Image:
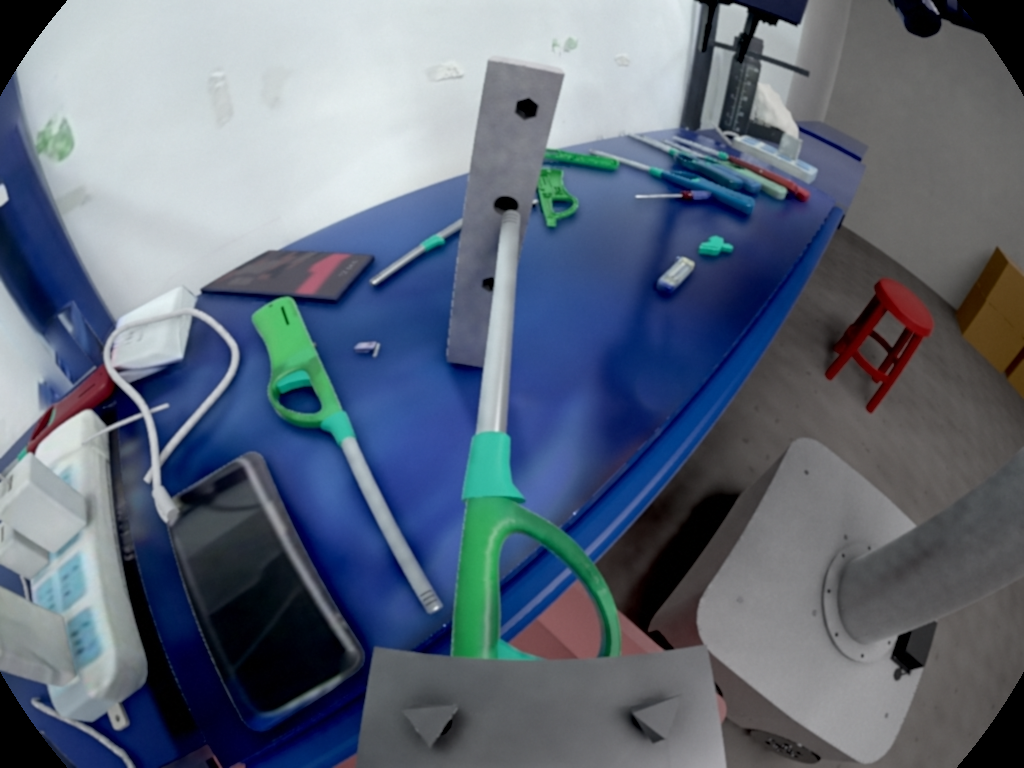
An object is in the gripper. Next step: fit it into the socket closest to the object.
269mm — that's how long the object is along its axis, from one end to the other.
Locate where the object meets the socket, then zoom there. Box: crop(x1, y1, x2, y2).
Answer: crop(470, 170, 570, 270)
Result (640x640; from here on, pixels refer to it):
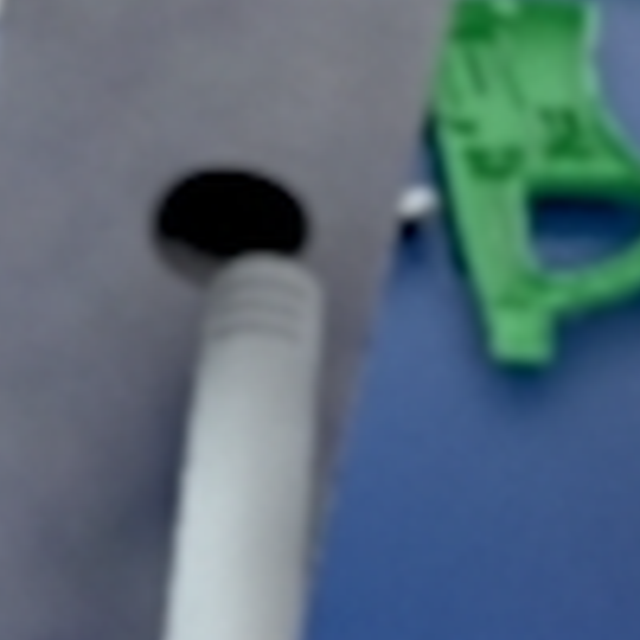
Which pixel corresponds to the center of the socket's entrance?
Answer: (230,227)
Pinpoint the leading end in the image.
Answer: (267,287)
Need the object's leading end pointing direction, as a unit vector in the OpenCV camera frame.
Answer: [0.03, -0.86, 0.51]
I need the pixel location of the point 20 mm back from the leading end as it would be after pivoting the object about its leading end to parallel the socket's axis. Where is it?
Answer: (253,420)
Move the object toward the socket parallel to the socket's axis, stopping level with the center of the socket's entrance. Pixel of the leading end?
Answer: (270,252)
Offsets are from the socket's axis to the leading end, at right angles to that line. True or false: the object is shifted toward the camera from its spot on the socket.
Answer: False
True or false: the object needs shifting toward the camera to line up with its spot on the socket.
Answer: True
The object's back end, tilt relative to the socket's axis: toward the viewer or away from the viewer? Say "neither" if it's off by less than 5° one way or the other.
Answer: away
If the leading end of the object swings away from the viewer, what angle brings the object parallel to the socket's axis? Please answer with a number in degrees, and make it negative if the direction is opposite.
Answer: 9
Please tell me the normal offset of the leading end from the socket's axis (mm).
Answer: 3.5
